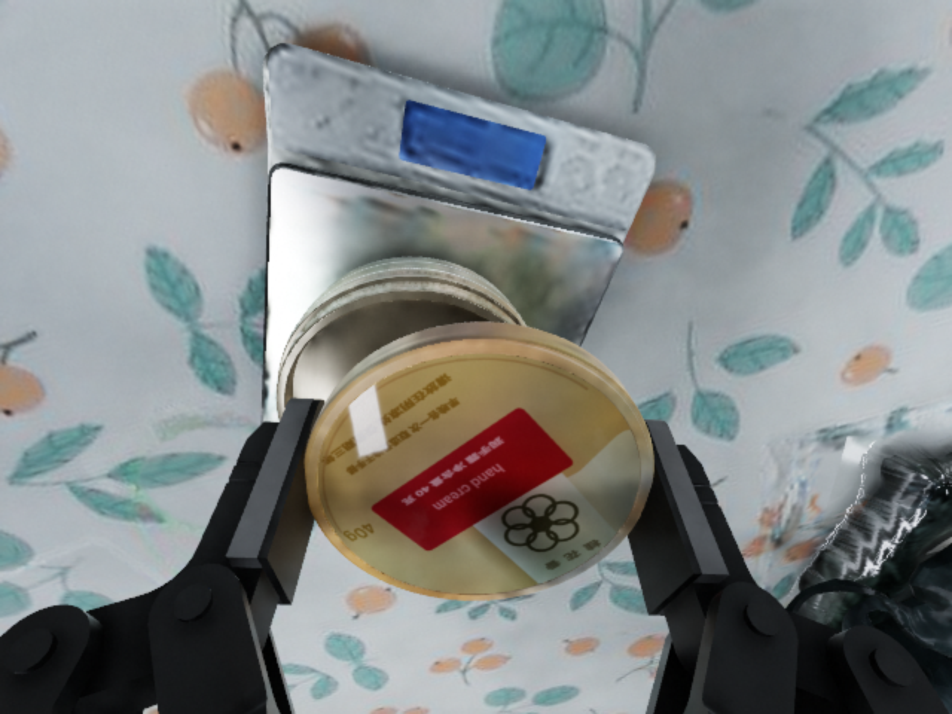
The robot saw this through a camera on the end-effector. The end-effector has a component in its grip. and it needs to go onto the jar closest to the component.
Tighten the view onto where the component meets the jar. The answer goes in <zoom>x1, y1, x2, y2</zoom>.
<zoom>100, 90, 690, 680</zoom>
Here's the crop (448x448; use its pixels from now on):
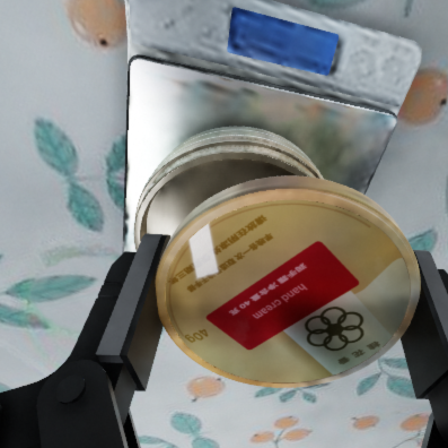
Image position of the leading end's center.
(287, 289)
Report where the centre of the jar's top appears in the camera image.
(239, 245)
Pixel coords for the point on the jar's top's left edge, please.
(135, 253)
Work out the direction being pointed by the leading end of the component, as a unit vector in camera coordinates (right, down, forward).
[-0.03, -0.47, 0.88]
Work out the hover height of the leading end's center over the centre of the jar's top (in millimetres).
23.4 mm
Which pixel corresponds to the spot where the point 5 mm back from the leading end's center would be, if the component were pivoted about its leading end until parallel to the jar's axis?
(289, 302)
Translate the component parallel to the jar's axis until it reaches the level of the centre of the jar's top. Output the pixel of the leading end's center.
(280, 240)
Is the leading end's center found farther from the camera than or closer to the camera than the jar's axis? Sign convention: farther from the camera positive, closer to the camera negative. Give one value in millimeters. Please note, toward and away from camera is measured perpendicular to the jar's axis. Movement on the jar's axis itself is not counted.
-0.4
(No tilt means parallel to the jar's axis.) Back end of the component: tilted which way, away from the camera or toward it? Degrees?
Toward the camera, 4°
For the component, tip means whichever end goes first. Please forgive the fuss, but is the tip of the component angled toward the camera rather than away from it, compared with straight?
No
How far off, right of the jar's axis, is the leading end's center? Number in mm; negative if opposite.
14.7
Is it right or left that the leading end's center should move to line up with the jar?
Left
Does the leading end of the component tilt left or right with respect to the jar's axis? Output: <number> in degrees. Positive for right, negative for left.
5
